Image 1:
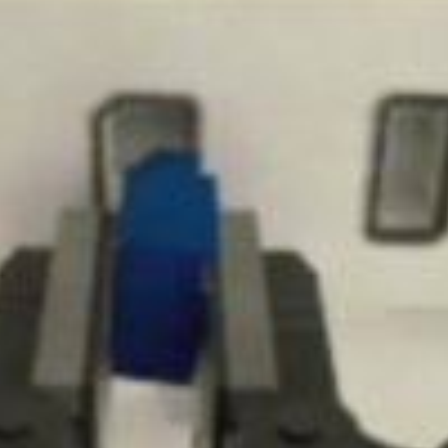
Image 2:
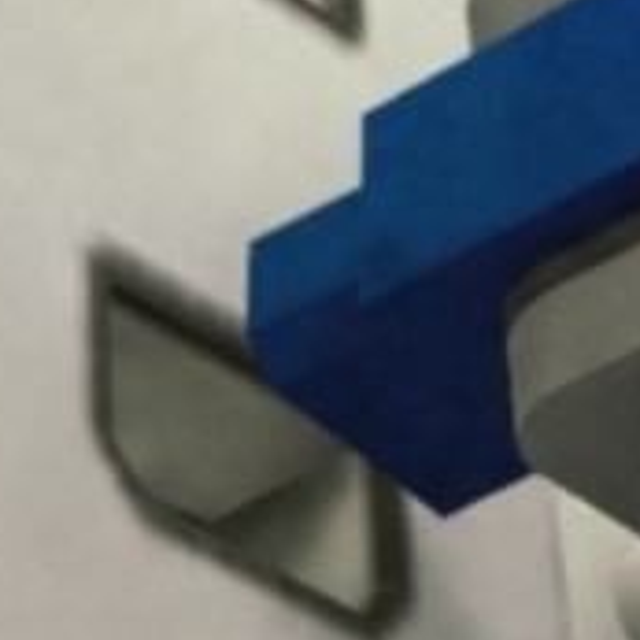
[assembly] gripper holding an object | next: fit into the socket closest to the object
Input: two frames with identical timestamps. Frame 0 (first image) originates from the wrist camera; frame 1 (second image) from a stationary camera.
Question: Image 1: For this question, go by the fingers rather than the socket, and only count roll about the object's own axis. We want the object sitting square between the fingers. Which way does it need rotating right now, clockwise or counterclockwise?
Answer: It needs rotating counterclockwise, by 8°.
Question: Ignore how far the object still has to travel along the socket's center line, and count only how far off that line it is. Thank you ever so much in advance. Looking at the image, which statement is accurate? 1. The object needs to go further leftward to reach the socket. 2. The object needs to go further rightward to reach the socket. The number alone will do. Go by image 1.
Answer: 1
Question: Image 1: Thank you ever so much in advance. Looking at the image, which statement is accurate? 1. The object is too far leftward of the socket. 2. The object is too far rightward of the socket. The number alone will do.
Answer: 2
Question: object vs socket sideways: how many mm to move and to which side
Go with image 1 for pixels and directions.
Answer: 2 mm, left
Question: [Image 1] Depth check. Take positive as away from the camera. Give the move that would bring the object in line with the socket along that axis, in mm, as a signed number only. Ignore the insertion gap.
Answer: -2
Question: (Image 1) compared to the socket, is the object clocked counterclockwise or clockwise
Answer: clockwise
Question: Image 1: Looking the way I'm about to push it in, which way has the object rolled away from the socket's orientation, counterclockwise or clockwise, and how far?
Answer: Clockwise, 8°.
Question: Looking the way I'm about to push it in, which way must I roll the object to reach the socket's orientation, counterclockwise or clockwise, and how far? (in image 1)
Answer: Counterclockwise, 8°.
